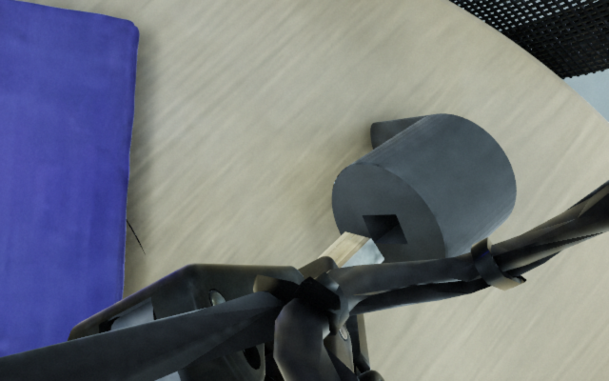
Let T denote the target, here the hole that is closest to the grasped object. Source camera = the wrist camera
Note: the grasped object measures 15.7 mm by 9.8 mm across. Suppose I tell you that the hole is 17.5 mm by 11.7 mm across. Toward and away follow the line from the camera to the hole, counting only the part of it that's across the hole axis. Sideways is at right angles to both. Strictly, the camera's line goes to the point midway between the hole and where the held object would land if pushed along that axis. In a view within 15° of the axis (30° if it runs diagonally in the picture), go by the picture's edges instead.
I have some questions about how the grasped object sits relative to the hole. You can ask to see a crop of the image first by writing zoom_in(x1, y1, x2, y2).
zoom_in(300, 180, 420, 300)
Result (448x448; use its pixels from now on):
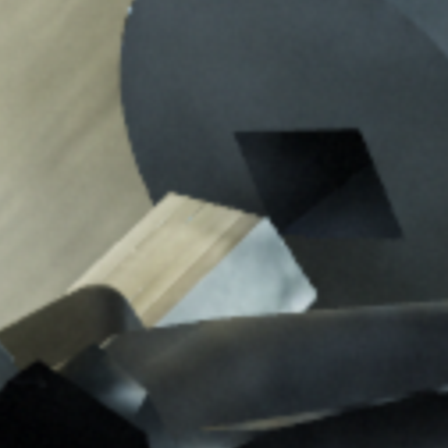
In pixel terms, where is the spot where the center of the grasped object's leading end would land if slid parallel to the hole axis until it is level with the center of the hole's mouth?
[300, 198]
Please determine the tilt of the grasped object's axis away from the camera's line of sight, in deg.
68°
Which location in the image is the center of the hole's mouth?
[316, 184]
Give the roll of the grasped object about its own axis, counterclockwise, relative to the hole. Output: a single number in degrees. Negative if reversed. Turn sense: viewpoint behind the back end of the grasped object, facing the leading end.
-3
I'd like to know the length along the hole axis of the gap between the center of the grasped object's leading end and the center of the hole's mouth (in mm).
8 mm
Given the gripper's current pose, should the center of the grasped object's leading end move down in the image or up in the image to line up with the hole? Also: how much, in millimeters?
0 mm
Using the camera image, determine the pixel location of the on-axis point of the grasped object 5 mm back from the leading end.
[209, 275]
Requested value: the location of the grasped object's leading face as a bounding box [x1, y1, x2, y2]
[172, 190, 320, 294]
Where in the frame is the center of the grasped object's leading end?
[244, 241]
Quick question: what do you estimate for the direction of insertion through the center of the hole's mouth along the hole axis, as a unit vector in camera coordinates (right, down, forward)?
[0.70, -0.45, 0.56]
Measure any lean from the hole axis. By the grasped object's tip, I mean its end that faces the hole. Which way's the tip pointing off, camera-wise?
Toward the camera.
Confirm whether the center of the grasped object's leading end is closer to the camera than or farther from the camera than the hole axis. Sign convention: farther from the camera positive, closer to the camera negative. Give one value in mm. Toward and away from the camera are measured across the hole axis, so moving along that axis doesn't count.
3
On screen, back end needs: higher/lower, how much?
Higher, 7°
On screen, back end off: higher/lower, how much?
Lower, 7°
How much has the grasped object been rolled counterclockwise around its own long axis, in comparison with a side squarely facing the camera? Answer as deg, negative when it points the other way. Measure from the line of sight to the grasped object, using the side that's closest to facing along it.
-32
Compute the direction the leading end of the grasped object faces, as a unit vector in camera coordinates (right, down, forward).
[0.70, -0.62, 0.36]
